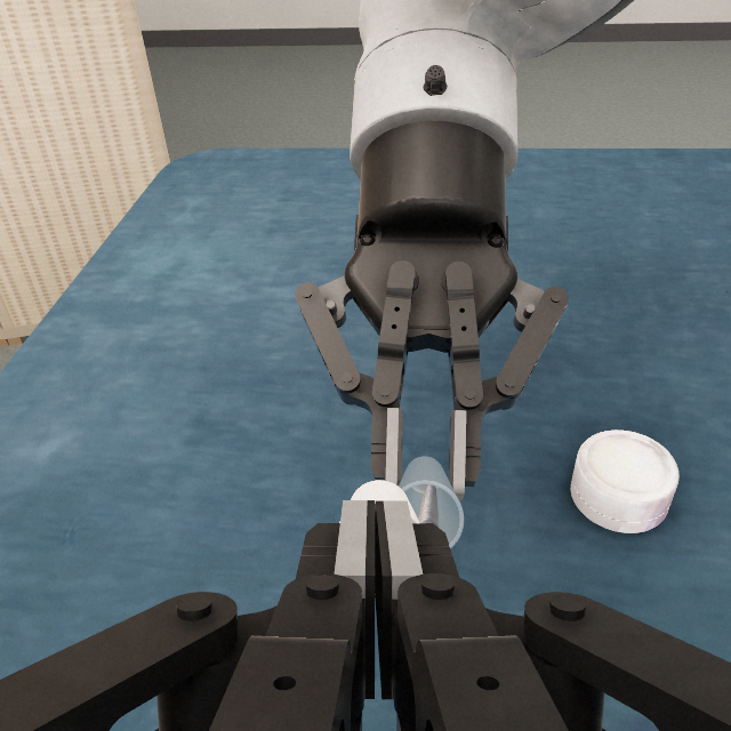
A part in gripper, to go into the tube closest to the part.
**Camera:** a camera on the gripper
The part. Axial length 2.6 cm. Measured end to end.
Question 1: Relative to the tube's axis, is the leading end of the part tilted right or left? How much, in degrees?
Hard to tell from this view: probably between 25° left and 14° right. A closer look or another angle would help.
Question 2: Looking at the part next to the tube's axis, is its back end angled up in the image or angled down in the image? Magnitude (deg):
Unclear from this view: somewhere between 13° up and 26° down. A closer look or another angle would help.
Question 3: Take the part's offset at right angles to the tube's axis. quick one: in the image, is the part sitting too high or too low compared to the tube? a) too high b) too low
a
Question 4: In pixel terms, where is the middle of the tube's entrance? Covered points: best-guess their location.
(425, 518)
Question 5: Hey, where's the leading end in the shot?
(379, 508)
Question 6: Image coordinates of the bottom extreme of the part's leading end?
(379, 537)
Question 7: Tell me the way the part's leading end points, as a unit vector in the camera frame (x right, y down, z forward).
[0.02, -0.16, 0.99]
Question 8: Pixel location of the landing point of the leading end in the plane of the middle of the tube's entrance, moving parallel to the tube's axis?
(383, 501)
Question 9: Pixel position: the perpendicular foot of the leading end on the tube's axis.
(426, 528)
